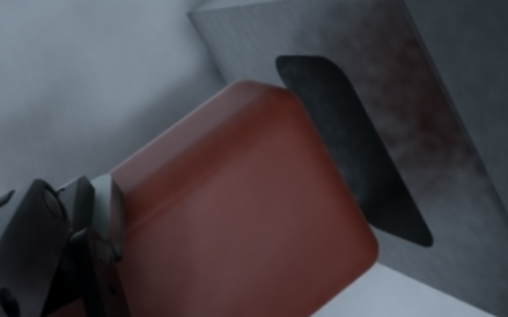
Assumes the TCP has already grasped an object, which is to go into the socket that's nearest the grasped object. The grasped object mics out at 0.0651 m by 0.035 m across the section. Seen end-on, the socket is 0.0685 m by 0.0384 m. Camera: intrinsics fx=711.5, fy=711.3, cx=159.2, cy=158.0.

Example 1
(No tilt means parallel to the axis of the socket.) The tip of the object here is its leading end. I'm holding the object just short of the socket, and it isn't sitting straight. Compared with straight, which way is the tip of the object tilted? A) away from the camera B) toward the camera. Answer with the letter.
B
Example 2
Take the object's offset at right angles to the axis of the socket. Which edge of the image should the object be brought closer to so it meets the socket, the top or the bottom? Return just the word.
bottom
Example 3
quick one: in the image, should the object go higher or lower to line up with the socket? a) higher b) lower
b
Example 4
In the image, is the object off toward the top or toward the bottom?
Top
